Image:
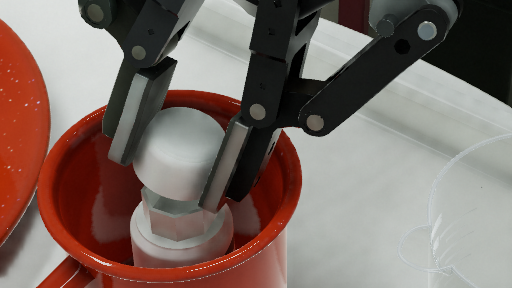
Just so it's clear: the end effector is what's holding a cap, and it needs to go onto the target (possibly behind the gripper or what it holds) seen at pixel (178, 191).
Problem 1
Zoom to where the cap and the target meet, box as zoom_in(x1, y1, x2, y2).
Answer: zoom_in(100, 110, 250, 260)
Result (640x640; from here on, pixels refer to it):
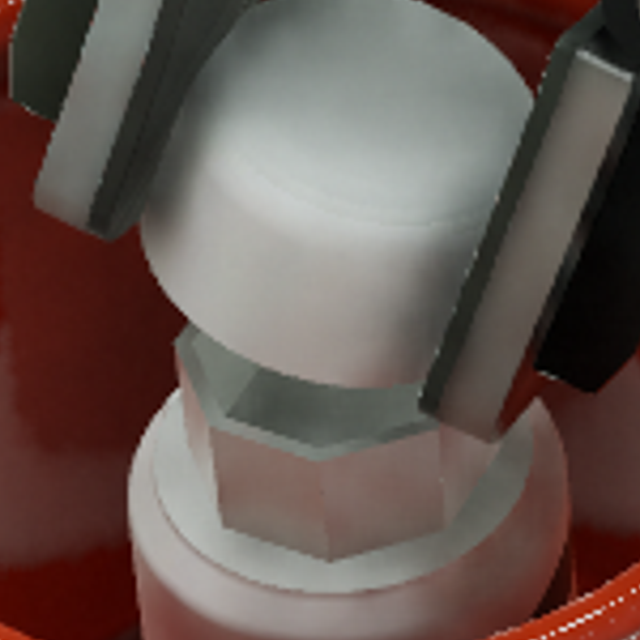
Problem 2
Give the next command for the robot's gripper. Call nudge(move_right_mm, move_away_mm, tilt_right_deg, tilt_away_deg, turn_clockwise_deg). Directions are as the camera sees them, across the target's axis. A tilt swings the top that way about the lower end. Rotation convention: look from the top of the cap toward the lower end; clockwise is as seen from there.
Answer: nudge(-0.7, -1.4, -16, 2, 0)
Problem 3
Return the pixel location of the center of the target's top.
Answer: (335, 346)
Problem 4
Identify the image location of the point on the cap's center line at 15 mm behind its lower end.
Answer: (370, 112)
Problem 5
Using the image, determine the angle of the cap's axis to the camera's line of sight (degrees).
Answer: 46°
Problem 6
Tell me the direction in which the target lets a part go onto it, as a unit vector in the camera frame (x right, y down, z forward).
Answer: [0.03, 0.72, 0.69]
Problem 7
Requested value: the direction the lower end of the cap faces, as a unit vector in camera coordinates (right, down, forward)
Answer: [-0.24, 0.70, 0.68]
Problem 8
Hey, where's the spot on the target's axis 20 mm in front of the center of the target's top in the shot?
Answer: (317, 172)
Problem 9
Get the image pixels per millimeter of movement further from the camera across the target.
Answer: 8.6
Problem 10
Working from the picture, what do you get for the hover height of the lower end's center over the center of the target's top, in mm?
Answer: 11 mm
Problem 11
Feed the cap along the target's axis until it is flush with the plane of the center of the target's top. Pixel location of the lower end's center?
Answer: (342, 333)
